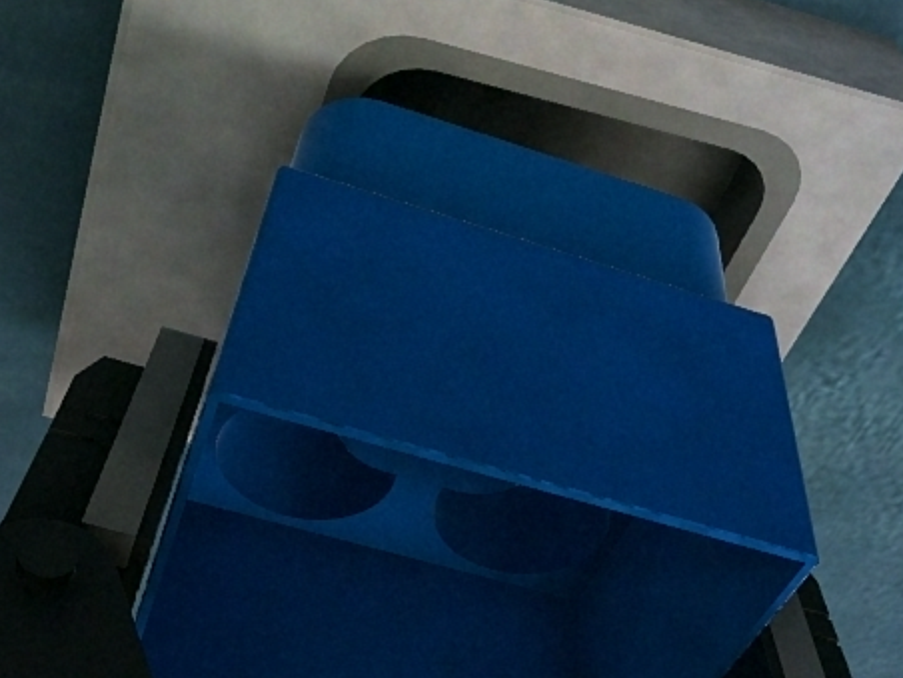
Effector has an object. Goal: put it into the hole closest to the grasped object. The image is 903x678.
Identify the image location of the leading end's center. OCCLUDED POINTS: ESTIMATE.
[462, 304]
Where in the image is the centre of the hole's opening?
[513, 276]
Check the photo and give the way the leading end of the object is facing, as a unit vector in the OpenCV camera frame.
[0.04, -0.60, 0.80]
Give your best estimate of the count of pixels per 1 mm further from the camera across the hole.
5.1
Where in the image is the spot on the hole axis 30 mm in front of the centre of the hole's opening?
[529, 423]
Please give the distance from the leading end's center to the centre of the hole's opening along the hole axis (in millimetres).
6.4 mm
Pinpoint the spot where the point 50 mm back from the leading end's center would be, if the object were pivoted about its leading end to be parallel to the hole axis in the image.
[479, 595]
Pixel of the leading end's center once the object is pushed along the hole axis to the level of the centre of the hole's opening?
[460, 276]
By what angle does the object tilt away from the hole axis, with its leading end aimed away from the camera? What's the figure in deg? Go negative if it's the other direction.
-0.1
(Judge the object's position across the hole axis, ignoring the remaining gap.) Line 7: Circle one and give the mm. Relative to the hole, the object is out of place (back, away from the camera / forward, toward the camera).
Forward, toward the camera, 0.8 mm
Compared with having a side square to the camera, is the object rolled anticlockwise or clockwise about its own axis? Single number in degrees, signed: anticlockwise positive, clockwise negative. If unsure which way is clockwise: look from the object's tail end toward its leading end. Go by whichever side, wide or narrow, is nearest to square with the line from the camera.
-14.7
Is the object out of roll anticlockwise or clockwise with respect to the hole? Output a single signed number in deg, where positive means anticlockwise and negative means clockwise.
-0.8
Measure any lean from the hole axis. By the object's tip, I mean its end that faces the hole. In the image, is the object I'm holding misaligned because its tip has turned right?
Yes
